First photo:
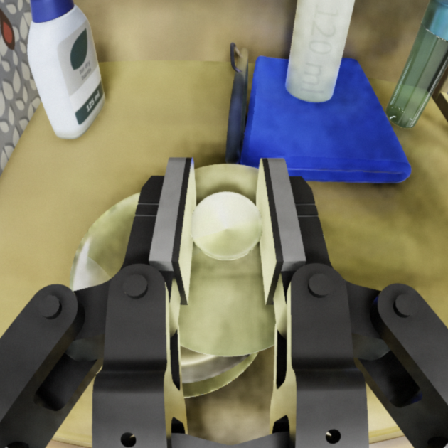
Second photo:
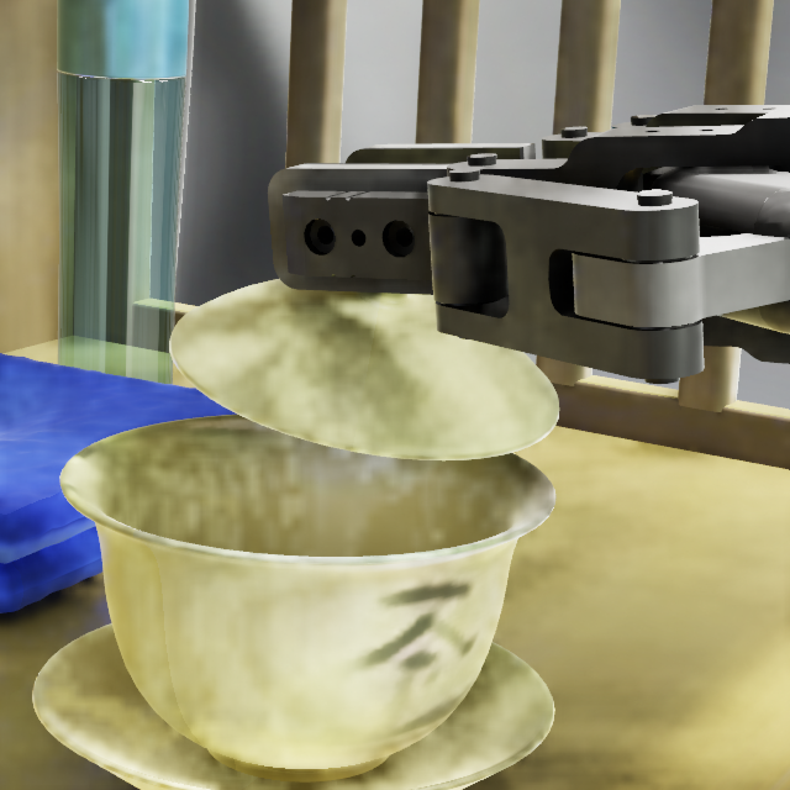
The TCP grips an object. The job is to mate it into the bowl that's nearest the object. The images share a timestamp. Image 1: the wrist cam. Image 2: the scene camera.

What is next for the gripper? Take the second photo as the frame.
Swing the object's top 8° left and 9° farther from the camera, pivoting on its bottom. Move the object 10 mm left and 19 mm closer to the camera. Then slide it straight in.
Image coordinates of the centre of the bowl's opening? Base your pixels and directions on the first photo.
(171, 272)
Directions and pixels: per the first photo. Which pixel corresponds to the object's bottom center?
(226, 253)
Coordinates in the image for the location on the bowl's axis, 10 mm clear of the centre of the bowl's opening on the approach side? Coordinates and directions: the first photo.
(169, 261)
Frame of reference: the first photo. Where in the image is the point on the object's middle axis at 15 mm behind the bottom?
(226, 239)
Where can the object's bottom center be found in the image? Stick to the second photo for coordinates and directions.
(365, 373)
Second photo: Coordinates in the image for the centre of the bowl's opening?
(307, 481)
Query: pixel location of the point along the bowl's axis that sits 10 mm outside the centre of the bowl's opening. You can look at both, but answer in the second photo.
(309, 428)
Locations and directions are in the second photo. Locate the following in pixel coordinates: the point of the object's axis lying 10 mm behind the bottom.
(375, 325)
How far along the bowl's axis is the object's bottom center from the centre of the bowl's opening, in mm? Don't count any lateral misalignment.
16 mm
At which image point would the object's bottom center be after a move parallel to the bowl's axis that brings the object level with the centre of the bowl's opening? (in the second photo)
(361, 454)
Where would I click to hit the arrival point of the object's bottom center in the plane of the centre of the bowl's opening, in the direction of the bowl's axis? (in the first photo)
(224, 270)
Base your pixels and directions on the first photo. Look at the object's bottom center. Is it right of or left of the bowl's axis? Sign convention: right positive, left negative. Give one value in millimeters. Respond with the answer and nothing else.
22
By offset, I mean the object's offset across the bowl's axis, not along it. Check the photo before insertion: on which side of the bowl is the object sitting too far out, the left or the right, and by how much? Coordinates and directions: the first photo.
The right, 22 mm
